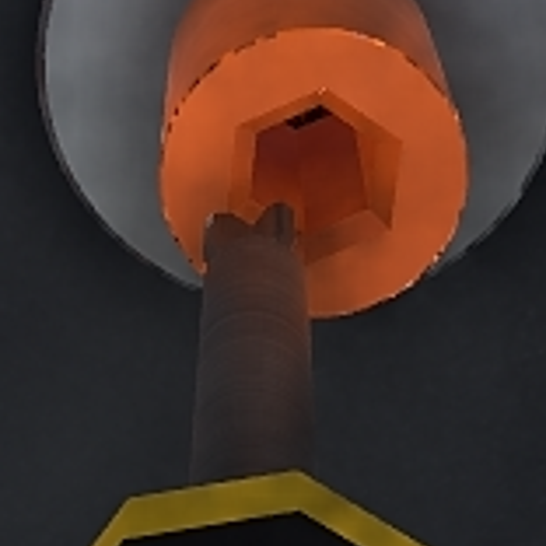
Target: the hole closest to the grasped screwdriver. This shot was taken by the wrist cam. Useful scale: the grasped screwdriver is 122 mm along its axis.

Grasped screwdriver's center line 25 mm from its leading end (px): (254, 360)
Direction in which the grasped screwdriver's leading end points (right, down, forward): [0.00, -0.38, 0.92]
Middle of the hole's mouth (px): (313, 178)
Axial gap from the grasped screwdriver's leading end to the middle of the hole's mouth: 0.3 mm
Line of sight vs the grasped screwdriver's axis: 22.5°
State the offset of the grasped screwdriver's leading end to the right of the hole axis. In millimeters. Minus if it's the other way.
-5.6
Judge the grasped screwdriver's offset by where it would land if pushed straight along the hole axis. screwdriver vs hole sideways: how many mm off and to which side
5.6 mm, left
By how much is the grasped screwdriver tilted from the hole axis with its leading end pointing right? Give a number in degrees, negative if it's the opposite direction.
0.9
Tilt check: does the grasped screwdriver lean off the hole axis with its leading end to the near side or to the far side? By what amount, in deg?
Far side, 0.1°
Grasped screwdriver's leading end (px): (255, 239)
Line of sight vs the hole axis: 20.8°
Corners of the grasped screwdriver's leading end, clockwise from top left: (207, 209), (289, 194), (303, 269), (223, 283)
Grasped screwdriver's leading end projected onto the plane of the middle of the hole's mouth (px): (255, 238)
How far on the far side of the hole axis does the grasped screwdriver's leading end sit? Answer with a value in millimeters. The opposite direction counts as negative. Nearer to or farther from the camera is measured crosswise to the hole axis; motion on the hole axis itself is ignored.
5.4
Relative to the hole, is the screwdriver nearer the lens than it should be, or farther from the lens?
Farther
